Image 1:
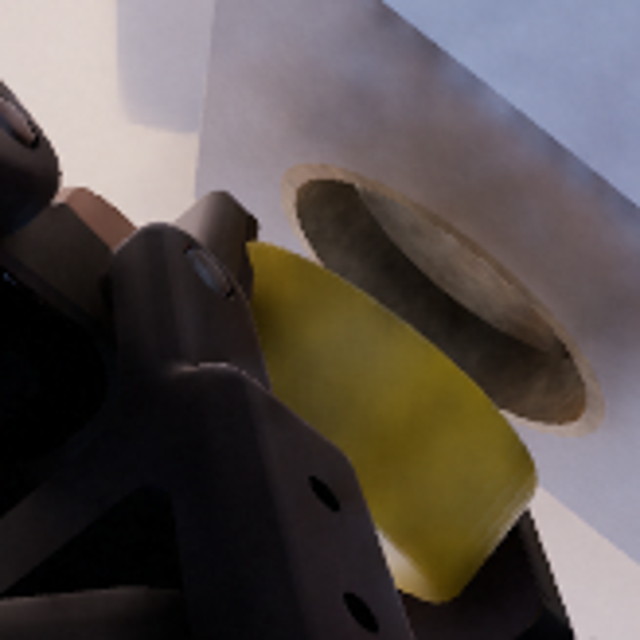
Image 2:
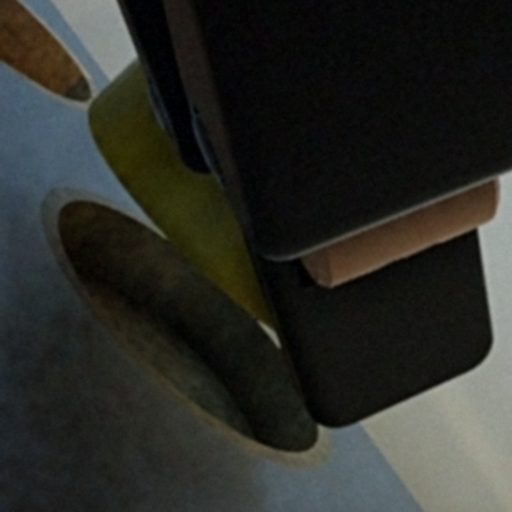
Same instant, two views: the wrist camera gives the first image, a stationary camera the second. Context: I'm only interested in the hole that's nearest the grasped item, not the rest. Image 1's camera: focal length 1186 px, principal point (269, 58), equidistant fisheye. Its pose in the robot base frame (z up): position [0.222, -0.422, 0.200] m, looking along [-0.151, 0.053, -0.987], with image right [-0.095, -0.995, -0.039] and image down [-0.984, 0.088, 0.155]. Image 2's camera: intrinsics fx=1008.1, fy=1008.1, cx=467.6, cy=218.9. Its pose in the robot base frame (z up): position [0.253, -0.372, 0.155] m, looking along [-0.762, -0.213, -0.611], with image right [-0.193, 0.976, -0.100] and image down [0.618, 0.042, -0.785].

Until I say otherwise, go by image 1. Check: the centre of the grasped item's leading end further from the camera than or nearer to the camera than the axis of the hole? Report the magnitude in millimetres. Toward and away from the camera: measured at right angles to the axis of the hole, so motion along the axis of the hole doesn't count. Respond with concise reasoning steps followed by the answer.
Image 1: leading end at (385, 369), hole at (435, 308)
Image 2: leading end at (223, 236), hole at (196, 322)
Let g be the gap along the axis, d the offset away from image 1's camera, and s the offset to the right in image 1
s ≈ 0.0 mm
In image 1 it looks 8.4 mm out along the axis: 0.95 g + 0.32 d = 8.4
In image 2 it looks -5.1 mm across the axis (down is positive): 0.55 d - 0.84 s = -5.1
Solving: g = 12.0 mm, d = -9.3 mm
Answer: 9.3 mm nearer
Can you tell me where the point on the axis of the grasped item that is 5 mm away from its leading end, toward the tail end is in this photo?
(355, 403)
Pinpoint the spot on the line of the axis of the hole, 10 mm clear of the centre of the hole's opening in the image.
(382, 372)
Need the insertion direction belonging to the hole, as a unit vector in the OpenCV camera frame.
[0.65, -0.66, 0.38]
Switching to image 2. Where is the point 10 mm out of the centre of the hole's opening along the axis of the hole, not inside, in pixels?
(253, 267)
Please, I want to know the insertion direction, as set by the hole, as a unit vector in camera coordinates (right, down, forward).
[-0.72, 0.69, 0.04]
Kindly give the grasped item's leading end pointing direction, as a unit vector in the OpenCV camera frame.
[-0.73, 0.69, 0.04]
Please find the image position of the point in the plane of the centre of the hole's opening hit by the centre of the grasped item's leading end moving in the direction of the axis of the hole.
(151, 306)
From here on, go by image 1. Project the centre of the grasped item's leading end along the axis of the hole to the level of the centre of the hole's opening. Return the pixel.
(452, 287)
